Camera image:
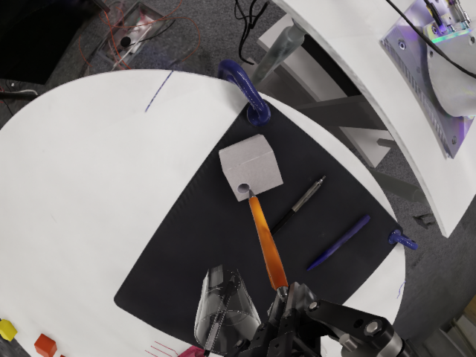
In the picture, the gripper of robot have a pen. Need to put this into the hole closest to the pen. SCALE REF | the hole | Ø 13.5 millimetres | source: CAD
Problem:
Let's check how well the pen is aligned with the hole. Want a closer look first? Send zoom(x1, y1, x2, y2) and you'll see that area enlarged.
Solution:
zoom(210, 150, 310, 250)
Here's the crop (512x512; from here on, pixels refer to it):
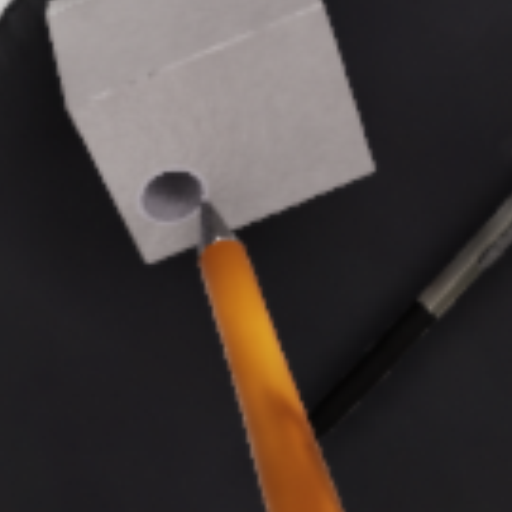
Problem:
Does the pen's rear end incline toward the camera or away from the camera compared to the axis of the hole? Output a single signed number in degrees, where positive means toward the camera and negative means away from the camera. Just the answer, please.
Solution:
1
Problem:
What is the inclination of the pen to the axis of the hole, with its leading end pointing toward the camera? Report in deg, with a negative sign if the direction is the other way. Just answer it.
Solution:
-1
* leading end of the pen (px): [204, 204]
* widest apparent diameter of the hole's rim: 63 px
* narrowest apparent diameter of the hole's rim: 49 px
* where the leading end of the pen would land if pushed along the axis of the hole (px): [203, 201]
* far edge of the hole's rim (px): [180, 219]
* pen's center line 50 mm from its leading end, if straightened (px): [263, 373]
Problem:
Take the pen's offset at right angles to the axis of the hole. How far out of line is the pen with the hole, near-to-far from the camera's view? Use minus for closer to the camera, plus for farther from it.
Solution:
+4.2 mm
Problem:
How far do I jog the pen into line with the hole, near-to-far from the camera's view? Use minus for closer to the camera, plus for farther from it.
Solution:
-4.2 mm
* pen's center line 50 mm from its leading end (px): [258, 370]
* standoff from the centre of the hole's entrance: 0.9 mm
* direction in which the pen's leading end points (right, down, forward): [-0.16, -0.57, 0.81]
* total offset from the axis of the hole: 7.4 mm
